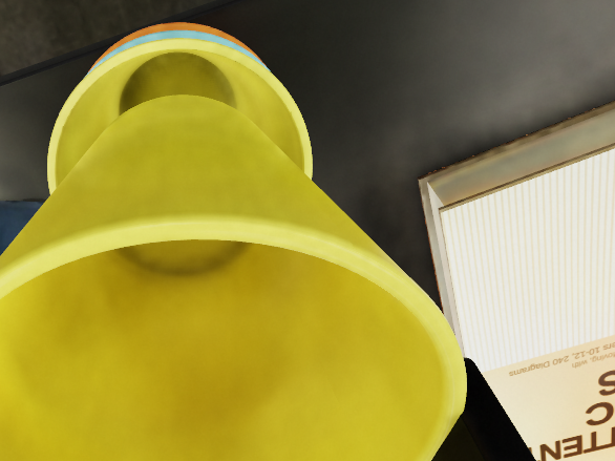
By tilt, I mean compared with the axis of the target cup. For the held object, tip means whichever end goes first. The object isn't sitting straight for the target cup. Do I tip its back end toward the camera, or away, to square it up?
Toward
